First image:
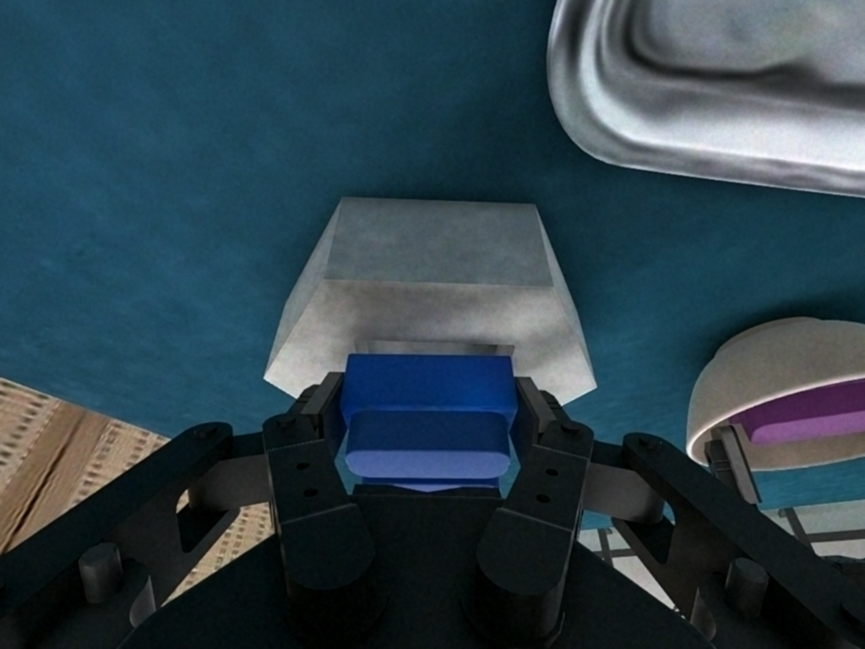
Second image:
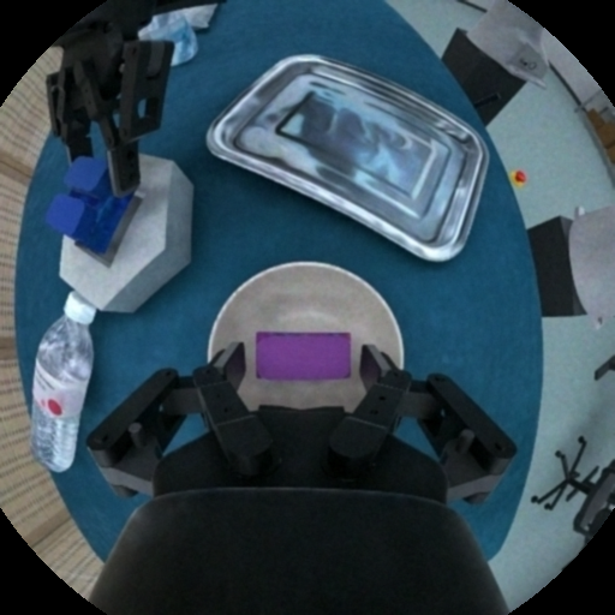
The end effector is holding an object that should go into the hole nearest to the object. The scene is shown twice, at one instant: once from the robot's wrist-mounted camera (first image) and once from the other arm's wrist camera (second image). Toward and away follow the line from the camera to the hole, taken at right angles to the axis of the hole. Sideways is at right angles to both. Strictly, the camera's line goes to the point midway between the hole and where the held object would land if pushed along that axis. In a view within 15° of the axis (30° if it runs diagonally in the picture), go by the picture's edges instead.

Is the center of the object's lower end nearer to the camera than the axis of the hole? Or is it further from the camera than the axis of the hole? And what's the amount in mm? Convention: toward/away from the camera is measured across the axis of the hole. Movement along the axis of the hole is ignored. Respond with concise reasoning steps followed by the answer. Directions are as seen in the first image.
The first image: leading end at (429, 394), hole at (432, 384)
The second image: leading end at (101, 209), hole at (105, 220)
Let g be the gap along the axis, d the offset away from the first image's camera, and s the offset to the right in the first image
s ≈ -0.9 mm
In the first image it looks 4.4 mm out along the axis: 0.87 g + 0.49 d = 4.4
In the second image it looks -6.3 mm across the axis (down is positive): 1.0 d - 0.04 s = -6.3
Solving: g = 8.6 mm, d = -6.3 mm
Answer: 6.3 mm nearer
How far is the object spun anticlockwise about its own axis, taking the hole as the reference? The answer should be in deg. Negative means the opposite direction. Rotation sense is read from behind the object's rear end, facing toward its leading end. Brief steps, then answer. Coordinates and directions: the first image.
Across its leading end, its midline runs from (359, 393) to (500, 395)
Matched to the hole, that would run from (358, 392) to (500, 396)
So it's rolled about 2° anticlockwise
Answer: +2
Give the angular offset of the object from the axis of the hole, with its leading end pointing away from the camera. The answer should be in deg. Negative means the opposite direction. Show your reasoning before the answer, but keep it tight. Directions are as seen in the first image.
If it were straight, the object would be seen about 62° from end-on
It's seen about 61° from end-on
Its rear end leans 62 - 61 = 1° nearer to the camera, so its leading end points further from the camera
Answer: +1
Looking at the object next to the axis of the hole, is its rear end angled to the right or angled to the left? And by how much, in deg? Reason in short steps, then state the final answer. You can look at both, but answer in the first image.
Leading end at (429, 394)
30 mm back along its center line: (428, 464)
If it were straight, that would be at (428, 464)
The difference has a component of 0.5 px to the left
At about 2.62 px/mm, that's 0.5 / 2.62 = 0.2 mm
Its rear end leans asin(0.2 / 30) = 0° that way
Answer: 0 degrees
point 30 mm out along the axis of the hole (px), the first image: (431, 448)
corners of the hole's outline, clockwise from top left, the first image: (353, 340), (516, 344), (491, 417), (367, 414)
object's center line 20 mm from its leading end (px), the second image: (86, 200)
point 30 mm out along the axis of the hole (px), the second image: (82, 208)
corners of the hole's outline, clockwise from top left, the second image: (105, 180), (146, 193), (109, 269), (73, 244)
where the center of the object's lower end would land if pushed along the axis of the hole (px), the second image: (108, 213)
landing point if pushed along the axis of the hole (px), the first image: (430, 376)
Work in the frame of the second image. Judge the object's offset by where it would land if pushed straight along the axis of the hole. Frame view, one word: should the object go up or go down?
down
